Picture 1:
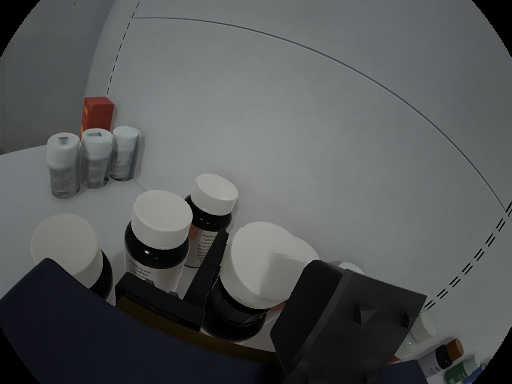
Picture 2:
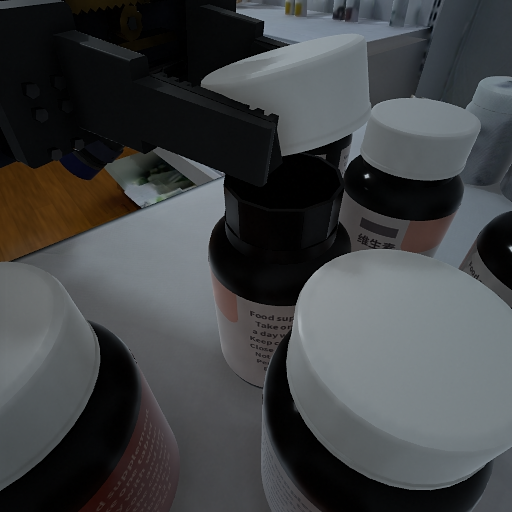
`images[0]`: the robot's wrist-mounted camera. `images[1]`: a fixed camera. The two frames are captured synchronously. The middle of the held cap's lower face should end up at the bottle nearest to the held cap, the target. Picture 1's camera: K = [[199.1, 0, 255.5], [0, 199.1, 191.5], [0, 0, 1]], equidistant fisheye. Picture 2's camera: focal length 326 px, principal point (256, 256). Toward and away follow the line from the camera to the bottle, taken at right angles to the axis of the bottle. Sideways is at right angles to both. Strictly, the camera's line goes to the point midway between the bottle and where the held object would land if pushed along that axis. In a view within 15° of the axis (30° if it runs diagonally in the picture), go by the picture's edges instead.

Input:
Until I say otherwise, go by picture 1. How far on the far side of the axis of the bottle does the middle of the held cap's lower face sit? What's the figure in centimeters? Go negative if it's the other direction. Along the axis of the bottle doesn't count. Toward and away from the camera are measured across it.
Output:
0.01
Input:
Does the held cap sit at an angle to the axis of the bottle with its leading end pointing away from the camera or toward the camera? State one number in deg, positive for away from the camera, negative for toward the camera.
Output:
13
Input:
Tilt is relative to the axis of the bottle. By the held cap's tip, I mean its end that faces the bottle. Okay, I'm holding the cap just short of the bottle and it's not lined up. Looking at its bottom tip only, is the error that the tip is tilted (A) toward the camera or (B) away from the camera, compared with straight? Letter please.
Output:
B
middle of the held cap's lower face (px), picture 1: (257, 270)
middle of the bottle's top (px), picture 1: (248, 286)
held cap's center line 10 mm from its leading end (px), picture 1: (265, 264)
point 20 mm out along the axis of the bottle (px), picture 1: (262, 269)
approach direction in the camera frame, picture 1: [-0.44, 0.79, 0.43]
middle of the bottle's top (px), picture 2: (282, 176)
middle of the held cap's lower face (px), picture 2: (290, 126)
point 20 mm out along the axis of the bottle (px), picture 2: (286, 118)
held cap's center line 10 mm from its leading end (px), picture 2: (284, 92)
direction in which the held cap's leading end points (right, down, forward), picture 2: [0.24, 0.78, 0.58]
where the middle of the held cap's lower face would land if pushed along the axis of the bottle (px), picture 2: (287, 175)
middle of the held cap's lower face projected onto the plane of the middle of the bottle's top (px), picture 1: (246, 284)
